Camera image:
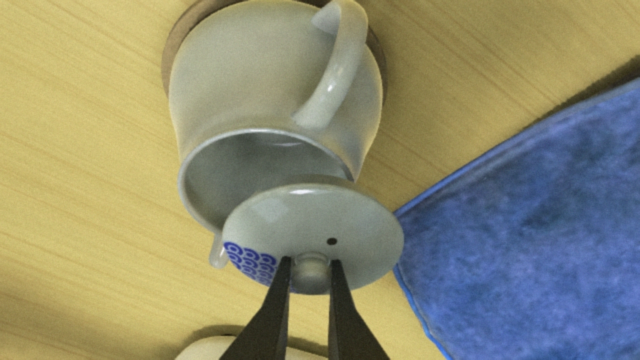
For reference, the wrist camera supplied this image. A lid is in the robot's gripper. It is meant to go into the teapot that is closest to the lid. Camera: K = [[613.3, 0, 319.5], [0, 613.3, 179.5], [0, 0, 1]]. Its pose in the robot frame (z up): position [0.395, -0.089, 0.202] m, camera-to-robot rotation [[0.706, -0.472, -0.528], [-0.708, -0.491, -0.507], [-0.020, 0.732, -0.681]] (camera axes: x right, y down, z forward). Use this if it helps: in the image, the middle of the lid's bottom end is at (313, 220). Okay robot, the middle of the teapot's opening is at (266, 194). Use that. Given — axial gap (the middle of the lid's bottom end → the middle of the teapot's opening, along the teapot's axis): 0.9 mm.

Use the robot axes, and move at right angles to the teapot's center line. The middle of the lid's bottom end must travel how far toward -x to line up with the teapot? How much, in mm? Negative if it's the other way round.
2.6

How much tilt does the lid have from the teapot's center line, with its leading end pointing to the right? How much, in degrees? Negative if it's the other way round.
0.1

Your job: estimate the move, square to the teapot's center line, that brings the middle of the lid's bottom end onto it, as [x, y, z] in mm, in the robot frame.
[-2.6, 20.4, 0.0]

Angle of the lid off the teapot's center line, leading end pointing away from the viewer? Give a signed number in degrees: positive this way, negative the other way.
-0.3

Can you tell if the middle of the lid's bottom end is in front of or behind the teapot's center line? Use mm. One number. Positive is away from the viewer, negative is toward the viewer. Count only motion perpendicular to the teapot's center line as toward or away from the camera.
11.2

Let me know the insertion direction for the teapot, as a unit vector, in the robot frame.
[0.00, 0.00, -1.00]

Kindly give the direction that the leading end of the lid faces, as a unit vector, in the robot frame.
[0.00, 0.00, -1.00]

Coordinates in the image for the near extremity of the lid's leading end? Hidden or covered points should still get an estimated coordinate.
(319, 171)

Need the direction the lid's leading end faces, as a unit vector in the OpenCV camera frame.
[0.02, -0.74, 0.68]

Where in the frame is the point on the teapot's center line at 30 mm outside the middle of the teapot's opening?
(259, 266)

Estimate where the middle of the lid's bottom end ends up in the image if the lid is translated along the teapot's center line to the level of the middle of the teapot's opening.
(313, 218)

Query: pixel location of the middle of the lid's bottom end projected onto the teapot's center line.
(266, 196)

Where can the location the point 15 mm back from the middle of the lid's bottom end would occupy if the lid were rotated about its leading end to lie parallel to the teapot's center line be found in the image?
(312, 254)
